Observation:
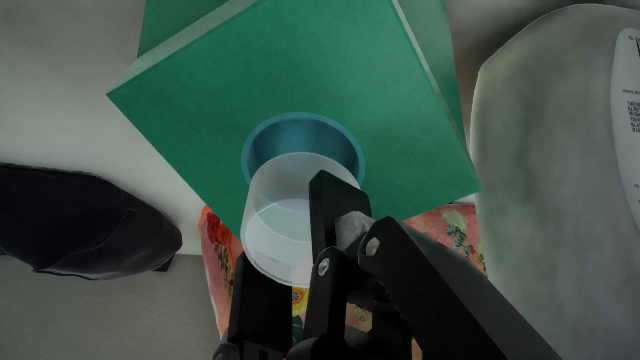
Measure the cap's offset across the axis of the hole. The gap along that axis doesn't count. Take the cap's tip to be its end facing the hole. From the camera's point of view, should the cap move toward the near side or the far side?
Toward the near side.
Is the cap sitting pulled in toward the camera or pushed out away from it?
Pushed out away from the camera, 4.6 mm.
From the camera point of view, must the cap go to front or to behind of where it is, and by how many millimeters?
To front, 4.6 mm
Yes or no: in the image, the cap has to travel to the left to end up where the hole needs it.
Yes
